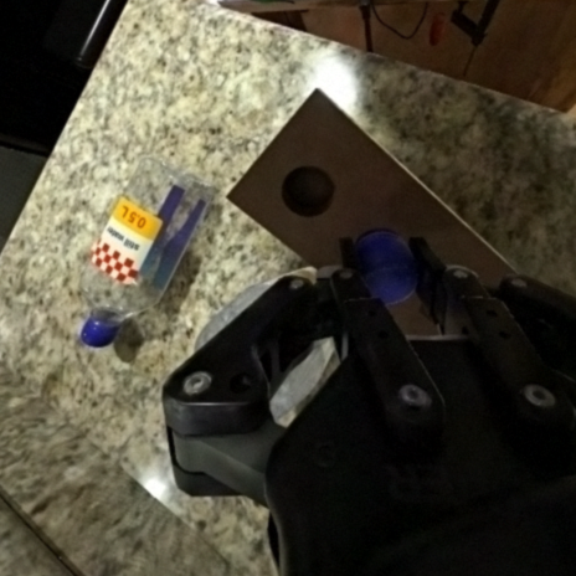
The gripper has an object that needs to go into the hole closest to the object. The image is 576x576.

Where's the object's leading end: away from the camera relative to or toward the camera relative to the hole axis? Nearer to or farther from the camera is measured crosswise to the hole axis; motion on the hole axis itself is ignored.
Toward
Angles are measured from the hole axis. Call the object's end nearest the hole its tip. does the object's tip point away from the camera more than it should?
no
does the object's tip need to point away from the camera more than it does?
yes
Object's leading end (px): [379, 253]
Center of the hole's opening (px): [378, 251]
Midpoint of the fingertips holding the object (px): [379, 254]
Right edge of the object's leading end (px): [407, 246]
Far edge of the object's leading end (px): [384, 273]
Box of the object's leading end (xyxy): [351, 230, 407, 274]
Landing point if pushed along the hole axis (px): [372, 228]
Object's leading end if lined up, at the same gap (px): [386, 279]
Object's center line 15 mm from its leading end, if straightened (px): [383, 268]
